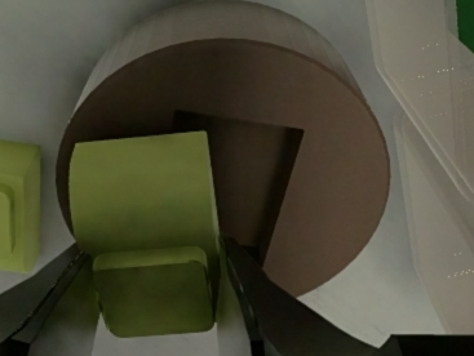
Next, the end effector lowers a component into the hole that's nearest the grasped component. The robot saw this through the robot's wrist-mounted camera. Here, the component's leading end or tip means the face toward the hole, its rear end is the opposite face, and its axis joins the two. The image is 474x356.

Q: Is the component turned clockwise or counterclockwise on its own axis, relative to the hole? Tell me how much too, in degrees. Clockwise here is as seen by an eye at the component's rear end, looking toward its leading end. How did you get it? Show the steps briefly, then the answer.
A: Across its leading end, its midline runs from (97, 215) to (216, 205)
Matched to the hole, that would run from (95, 203) to (215, 217)
So it's rolled about 16° counterclockwise
Answer: 16° counterclockwise
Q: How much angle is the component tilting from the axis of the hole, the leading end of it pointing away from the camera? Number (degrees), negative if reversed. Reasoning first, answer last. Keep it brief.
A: Leading end at (156, 210)
20 mm back along its center line: (151, 267)
If it were straight, that would be at (148, 262)
The difference has a component of 4.8 px away from the camera
At about 3.15 px/mm, that's 4.8 / 3.15 = 1.5 mm
Its rear end leans asin(1.5 / 20) = 4° that way, so its leading end points toward the camera
Answer: -4
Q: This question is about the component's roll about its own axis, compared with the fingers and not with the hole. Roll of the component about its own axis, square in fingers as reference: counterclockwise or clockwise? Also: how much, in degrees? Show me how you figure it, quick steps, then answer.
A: Across its leading end, its midline runs from (97, 215) to (216, 205)
Square in the fingers, that would run from (95, 209) to (216, 211)
So it's rolled about 8° counterclockwise
Answer: 8° counterclockwise
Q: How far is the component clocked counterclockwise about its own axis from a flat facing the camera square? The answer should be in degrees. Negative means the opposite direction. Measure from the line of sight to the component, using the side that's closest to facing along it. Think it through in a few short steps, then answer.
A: Across its leading end, its midline runs from (97, 215) to (216, 205)
Square to the camera, that would run from (95, 205) to (215, 215)
So it's rolled about 13° counterclockwise
Answer: 13
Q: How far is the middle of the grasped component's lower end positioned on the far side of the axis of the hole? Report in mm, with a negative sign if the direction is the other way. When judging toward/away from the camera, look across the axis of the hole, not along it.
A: 2.5
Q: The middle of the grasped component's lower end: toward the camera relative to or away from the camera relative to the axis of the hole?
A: Away
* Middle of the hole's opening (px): (221, 198)
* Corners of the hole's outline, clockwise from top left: (174, 109), (305, 129), (261, 272), (150, 257)
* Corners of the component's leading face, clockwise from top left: (74, 142), (206, 129), (223, 267), (115, 276)
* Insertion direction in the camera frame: [0.02, -0.53, 0.85]
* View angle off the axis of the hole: 36°
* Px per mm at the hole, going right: 3.7
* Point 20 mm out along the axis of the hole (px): (223, 248)
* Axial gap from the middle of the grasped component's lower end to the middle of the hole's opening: 3.7 mm
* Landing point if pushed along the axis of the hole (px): (157, 202)
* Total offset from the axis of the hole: 17.5 mm
